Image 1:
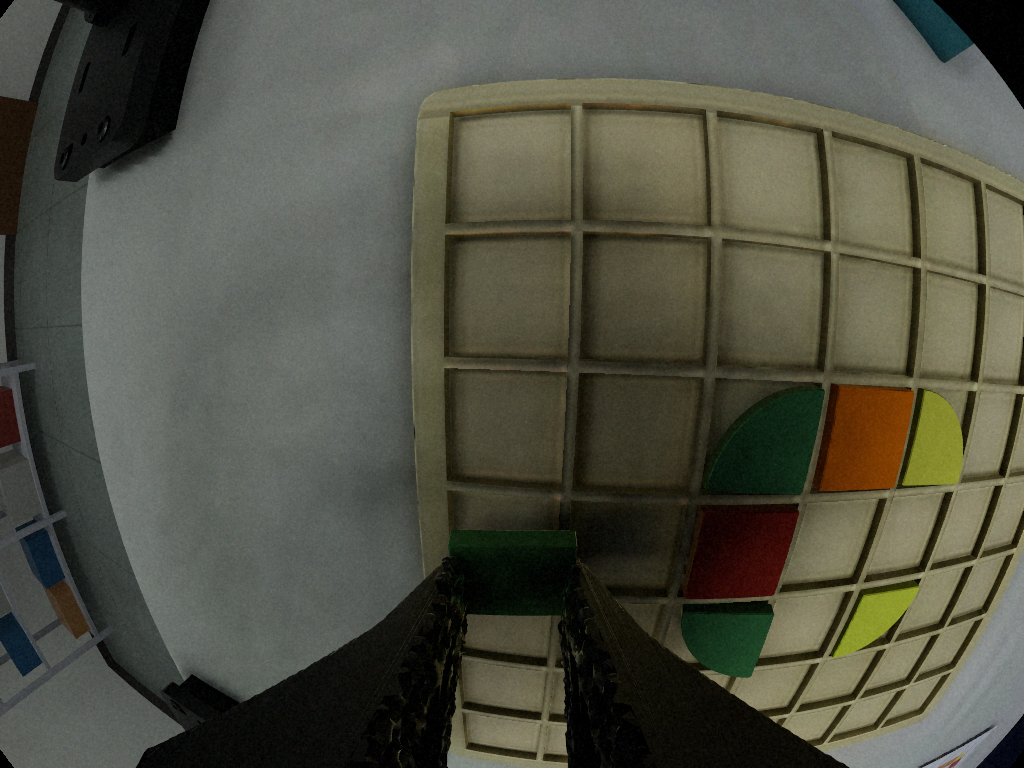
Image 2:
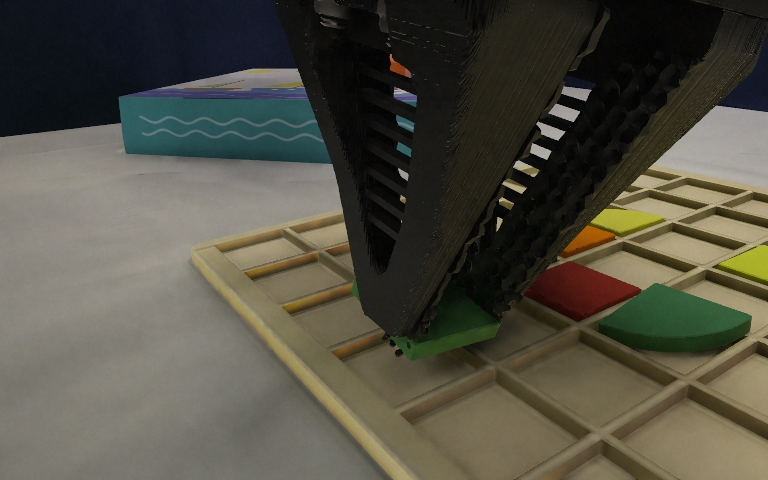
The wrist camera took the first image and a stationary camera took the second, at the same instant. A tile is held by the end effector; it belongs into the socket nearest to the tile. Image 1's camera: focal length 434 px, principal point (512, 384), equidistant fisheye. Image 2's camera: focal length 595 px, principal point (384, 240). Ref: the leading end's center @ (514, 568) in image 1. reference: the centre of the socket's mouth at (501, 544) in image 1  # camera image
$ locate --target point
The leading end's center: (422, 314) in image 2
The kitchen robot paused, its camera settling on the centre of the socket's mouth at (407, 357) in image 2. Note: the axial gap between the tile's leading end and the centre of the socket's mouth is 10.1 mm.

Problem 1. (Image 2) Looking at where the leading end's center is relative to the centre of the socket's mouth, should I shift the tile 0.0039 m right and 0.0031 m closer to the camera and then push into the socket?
No. That move goes the wrong way. Tilt the tile's back end 16 degrees left and 8 degrees farther from the camera, pivoting on its leading end. Move the tile 0.0039 m left and 0.0031 m closer to the camera. Then guide it straight in.

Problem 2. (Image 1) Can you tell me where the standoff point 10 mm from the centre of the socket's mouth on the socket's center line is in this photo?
(493, 566)

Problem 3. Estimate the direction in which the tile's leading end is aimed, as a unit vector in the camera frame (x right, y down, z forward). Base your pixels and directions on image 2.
[-0.23, 0.84, 0.49]

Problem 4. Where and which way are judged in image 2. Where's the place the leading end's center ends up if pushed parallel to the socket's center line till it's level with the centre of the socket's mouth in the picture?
(422, 350)

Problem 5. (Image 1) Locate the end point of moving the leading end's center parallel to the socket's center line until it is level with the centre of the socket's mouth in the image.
(521, 545)

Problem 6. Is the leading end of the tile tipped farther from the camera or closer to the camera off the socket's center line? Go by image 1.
closer

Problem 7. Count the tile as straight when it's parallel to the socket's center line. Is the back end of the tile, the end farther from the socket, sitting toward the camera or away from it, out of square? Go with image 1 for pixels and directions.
Away from it
